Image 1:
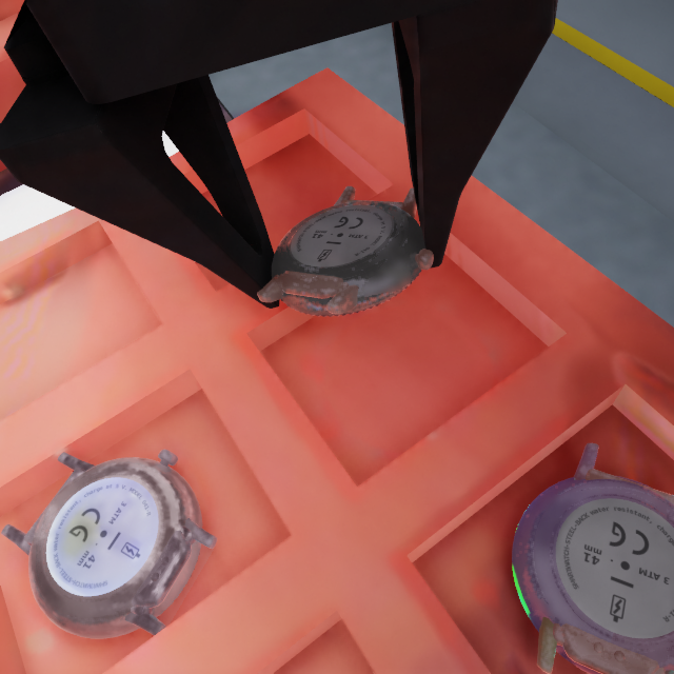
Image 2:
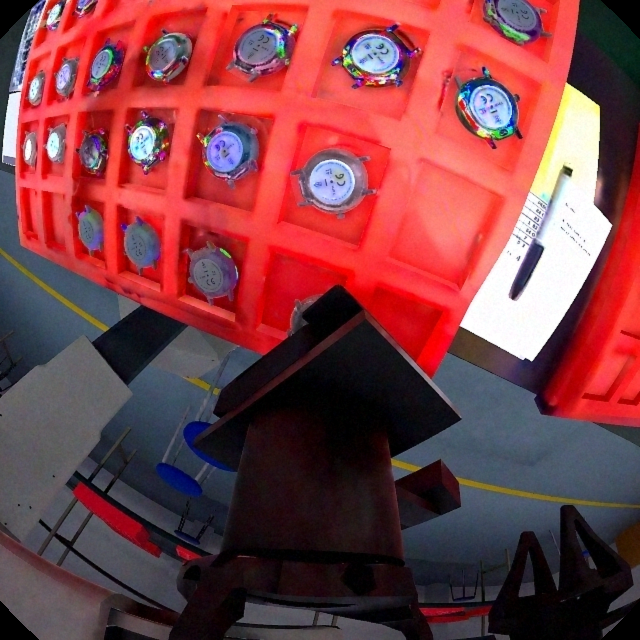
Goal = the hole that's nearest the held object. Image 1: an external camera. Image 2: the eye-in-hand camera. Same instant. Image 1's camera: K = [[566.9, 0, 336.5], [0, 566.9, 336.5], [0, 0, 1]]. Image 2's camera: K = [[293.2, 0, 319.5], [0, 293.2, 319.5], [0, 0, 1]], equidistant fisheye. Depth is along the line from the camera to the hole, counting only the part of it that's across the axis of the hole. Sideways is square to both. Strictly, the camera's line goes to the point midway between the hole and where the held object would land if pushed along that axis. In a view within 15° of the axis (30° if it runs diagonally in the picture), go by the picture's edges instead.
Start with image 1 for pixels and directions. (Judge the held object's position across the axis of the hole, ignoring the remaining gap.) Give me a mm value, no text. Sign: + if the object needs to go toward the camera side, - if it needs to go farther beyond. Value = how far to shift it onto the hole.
16.6
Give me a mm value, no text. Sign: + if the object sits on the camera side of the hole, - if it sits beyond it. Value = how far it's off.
-16.6
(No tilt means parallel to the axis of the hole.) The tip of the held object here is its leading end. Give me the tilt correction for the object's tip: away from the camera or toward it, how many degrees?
Away from the camera, 14.8°
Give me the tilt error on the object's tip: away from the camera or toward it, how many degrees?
Toward the camera, 14.8°
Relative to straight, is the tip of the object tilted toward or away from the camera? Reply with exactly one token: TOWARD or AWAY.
TOWARD
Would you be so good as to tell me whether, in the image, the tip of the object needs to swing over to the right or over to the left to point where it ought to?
It needs to swing 7.2° over to the left.
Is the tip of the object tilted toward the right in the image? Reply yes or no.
yes
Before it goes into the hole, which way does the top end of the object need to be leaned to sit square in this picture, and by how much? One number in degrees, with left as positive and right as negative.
-7.2°
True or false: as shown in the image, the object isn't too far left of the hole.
False
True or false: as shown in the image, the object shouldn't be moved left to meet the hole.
True
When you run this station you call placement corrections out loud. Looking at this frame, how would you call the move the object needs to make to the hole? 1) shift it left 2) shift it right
2
